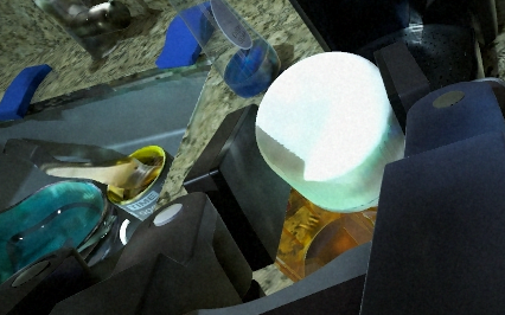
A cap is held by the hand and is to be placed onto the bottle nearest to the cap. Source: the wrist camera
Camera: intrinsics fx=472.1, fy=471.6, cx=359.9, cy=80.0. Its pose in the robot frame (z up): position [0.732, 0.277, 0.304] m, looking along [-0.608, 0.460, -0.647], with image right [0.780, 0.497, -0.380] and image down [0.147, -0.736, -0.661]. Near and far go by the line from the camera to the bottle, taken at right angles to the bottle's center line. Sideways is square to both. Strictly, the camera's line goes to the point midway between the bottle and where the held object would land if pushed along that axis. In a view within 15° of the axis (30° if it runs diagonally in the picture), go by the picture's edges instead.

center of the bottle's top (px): [302, 220]
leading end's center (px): [351, 151]
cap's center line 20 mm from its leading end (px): [329, 118]
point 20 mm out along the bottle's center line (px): [262, 180]
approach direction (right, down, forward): [0.38, 0.66, 0.65]
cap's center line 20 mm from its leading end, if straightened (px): [316, 101]
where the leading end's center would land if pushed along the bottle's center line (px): [365, 172]

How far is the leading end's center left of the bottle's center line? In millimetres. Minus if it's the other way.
-20.7

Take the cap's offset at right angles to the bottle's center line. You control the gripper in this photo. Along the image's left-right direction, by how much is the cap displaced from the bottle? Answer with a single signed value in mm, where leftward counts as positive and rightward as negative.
-20.7 mm

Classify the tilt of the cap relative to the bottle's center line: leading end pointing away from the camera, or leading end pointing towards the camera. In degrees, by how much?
away, 18 degrees

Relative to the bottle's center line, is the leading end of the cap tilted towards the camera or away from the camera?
away

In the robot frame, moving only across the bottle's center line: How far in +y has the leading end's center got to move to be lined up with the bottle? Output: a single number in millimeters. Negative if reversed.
-18.4

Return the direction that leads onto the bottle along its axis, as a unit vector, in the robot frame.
[0.00, 0.00, -1.00]

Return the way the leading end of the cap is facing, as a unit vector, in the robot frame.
[-0.27, 0.15, -0.95]
